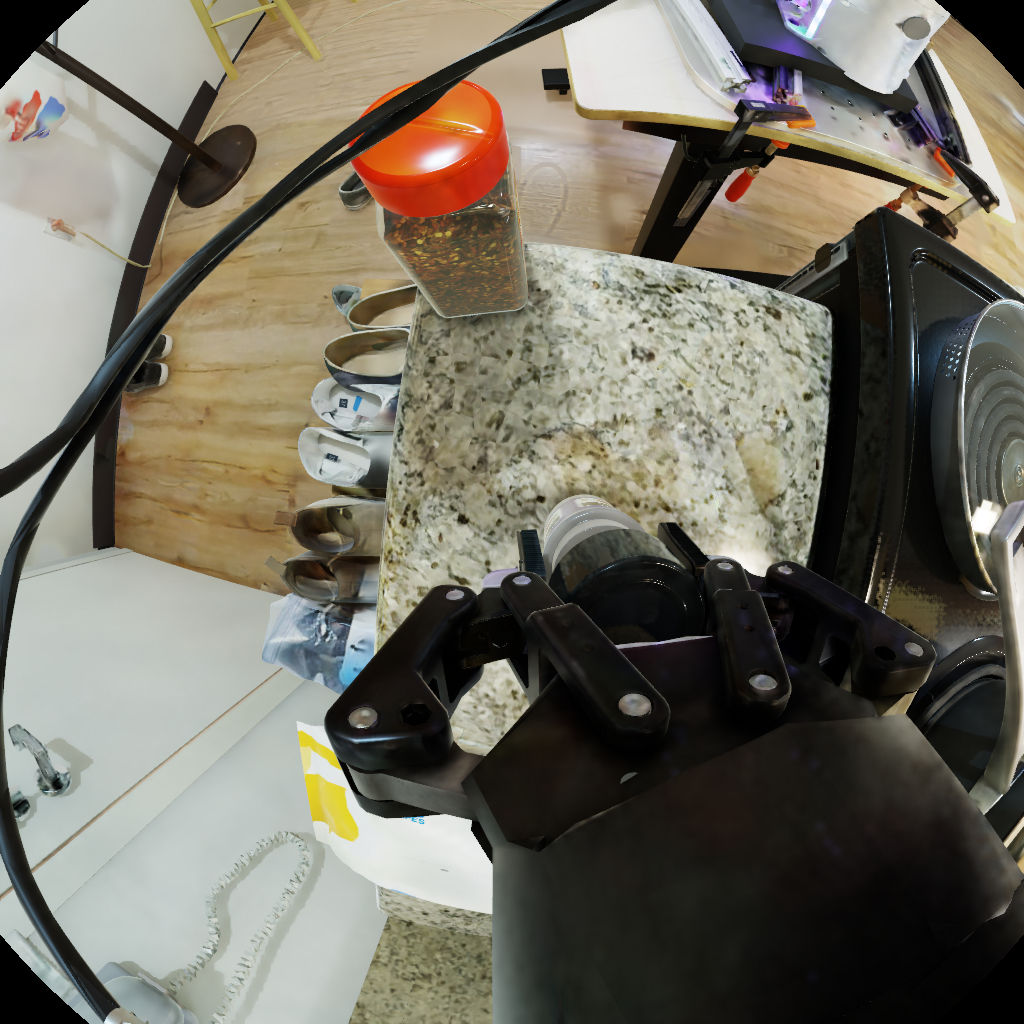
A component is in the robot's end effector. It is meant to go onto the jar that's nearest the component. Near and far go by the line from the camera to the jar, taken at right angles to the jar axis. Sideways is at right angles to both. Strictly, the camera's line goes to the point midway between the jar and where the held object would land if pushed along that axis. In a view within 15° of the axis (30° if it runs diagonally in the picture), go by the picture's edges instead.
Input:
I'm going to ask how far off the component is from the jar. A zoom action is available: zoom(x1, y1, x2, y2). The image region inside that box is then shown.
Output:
zoom(500, 480, 760, 740)
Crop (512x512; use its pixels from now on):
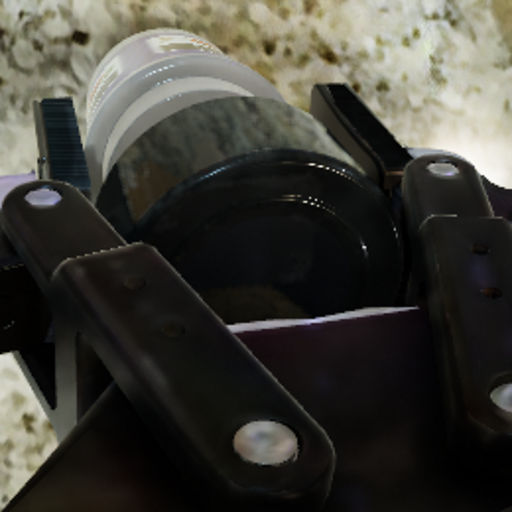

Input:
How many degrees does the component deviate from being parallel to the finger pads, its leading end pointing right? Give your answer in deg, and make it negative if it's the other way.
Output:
-1.1

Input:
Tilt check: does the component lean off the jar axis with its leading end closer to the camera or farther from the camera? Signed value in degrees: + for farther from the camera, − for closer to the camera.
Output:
-13.8

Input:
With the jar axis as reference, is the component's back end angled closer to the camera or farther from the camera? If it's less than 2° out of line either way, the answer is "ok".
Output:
farther

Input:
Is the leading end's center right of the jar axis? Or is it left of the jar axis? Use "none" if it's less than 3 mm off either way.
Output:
none

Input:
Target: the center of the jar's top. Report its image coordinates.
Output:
[207, 192]

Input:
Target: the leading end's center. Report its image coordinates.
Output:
[227, 225]

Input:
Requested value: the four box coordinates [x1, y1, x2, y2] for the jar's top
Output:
[103, 89, 307, 289]

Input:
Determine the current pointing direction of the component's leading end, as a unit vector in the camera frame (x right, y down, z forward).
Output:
[-0.04, -0.31, 0.95]

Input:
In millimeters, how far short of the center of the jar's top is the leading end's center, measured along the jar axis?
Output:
23.1 mm

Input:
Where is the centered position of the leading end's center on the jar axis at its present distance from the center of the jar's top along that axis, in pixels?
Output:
[224, 226]

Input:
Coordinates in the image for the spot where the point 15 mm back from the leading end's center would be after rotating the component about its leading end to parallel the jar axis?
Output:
[242, 253]

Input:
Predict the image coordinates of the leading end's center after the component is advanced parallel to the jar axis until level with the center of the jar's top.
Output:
[210, 190]
